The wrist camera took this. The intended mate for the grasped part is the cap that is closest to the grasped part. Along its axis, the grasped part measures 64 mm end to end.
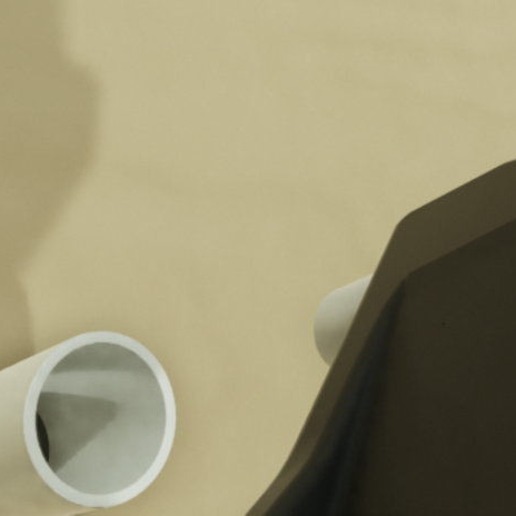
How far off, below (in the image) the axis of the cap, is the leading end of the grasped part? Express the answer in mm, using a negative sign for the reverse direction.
-0.8
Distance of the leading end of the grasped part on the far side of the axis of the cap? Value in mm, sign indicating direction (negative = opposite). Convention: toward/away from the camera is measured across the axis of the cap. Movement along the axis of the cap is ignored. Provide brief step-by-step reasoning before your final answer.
Leading end at (338,330), cap at (104,416)
Gap along the axis ≈ 22.2 mm
Pushed straight in, it lands at (172,384)
Its miss has a component of 73.6 px further from the camera
Scale that way ≈ 9.65 px/mm
Offset = 73.6 / 9.65 = 7.6 mm
Final answer: 7.6
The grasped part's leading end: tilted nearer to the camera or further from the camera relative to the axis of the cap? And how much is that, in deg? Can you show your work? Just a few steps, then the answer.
Leading end at (338,330)
10 mm back along its center line: (427,319)
If it were straight, that would be at (424,301)
The difference has a component of 1.7 px nearer to the camera
At about 8.18 px/mm, that's 1.7 / 8.18 = 0.2 mm
Its tail end leans asin(0.2 / 10) = 1° that way, so its leading end points further from the camera
Final answer: Further, 1°
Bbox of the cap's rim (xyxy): [36, 342, 165, 494]
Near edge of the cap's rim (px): (37,438)
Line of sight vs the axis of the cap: 36°
